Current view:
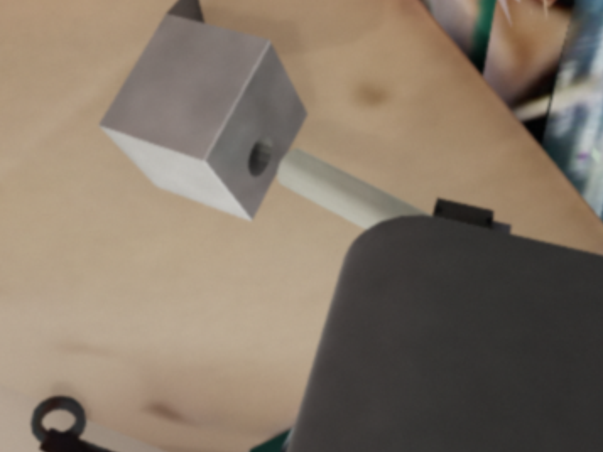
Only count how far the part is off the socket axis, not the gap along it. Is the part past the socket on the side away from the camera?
Yes

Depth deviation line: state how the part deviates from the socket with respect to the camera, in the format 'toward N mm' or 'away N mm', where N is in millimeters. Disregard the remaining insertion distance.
away 4.8 mm

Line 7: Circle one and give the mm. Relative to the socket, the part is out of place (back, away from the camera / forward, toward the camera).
Back, away from the camera, 4.8 mm

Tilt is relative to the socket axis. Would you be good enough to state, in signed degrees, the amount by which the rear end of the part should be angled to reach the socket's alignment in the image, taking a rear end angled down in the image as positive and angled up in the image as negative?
-8°

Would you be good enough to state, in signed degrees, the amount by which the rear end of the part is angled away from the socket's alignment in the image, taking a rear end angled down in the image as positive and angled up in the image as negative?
+8°
